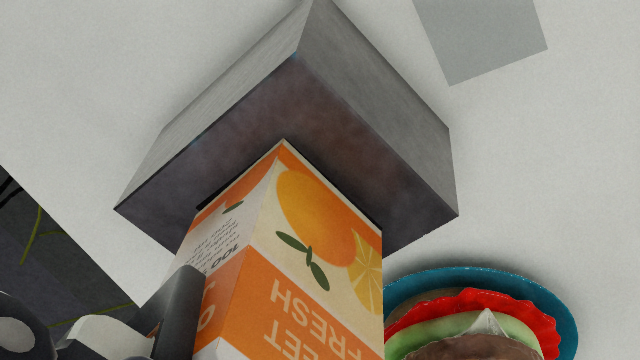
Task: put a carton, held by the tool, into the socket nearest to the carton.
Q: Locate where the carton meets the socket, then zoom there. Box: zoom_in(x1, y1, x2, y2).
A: zoom_in(60, 0, 420, 360)
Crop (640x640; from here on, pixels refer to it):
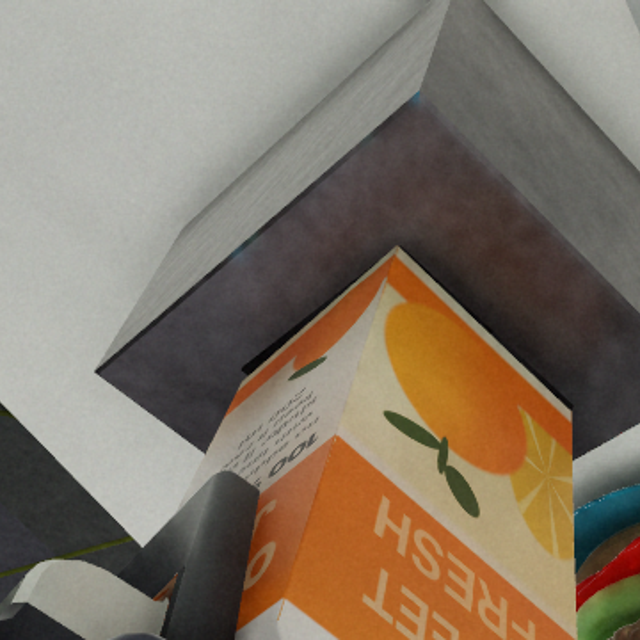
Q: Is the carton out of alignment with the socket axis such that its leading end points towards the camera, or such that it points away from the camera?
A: Away
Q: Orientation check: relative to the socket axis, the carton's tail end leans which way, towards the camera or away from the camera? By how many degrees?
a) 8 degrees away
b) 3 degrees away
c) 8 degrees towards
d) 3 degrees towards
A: c
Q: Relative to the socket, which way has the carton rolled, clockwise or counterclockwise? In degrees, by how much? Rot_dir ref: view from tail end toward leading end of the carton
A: 1 degree counterclockwise
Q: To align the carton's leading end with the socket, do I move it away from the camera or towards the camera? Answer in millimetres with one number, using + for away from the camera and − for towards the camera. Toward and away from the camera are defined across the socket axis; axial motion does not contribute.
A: 3.1
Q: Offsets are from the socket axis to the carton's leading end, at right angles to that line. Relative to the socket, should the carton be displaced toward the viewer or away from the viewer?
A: Away from the viewer
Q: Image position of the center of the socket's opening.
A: [405, 387]
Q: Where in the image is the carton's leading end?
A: [405, 397]
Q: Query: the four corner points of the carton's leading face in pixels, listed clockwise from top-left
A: [239, 382], [397, 244], [572, 412], [411, 527]
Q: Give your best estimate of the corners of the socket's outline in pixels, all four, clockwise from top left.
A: [238, 368], [399, 244], [576, 407], [410, 505]
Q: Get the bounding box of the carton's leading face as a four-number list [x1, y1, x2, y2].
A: [239, 244, 572, 527]
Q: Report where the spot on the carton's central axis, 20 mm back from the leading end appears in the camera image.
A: [386, 473]
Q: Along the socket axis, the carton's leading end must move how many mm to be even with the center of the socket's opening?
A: 5.7 mm
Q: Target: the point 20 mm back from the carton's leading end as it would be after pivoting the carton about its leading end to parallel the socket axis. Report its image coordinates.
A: [383, 488]
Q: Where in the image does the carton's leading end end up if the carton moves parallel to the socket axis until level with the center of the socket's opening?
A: [410, 374]
